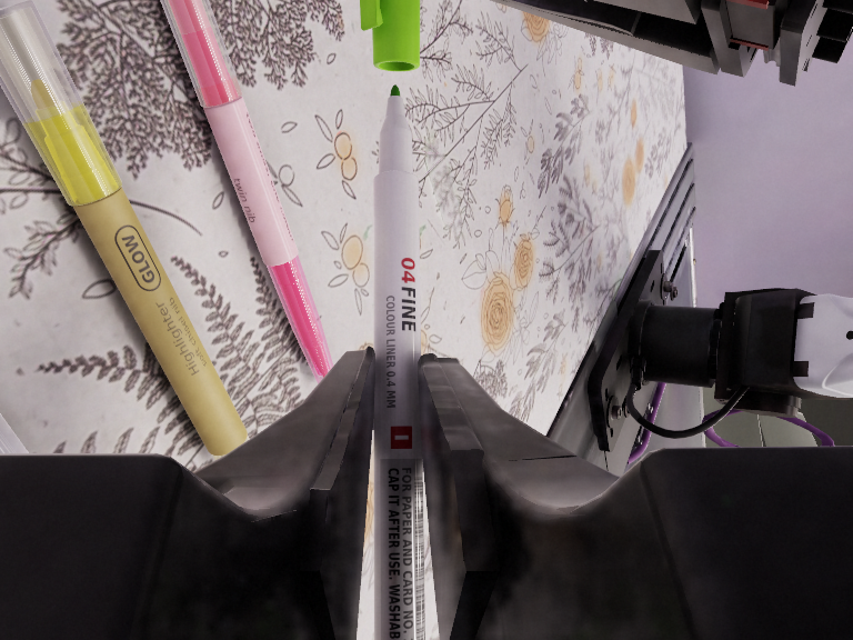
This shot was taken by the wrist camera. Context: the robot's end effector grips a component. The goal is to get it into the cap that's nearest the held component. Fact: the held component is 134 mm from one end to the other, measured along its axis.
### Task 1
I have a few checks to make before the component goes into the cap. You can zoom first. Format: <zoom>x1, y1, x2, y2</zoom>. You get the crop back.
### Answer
<zoom>290, 10, 490, 210</zoom>
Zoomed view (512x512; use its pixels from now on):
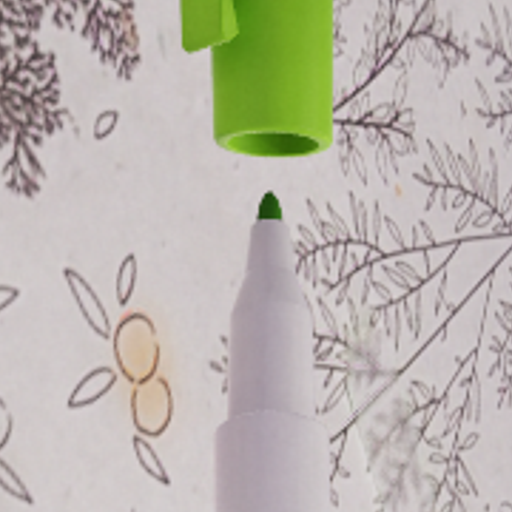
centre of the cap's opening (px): (273, 143)
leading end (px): (269, 192)
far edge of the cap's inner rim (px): (273, 153)
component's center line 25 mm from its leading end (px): (271, 449)
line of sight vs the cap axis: 77 degrees
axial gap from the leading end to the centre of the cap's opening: 5 mm
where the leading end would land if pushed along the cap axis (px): (269, 133)
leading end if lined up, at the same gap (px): (273, 200)

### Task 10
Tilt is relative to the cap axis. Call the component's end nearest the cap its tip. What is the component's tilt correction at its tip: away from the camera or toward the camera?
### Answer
The tip needs 19° toward the camera.

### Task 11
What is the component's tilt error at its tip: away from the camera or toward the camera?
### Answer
The tip is off by 19° away from the camera.

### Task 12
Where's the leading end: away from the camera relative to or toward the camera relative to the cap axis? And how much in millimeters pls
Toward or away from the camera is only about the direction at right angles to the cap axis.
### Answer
toward, 4 mm

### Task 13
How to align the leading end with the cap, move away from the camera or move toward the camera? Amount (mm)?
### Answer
away, 4 mm

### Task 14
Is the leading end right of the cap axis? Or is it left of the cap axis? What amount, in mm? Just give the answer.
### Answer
0 mm
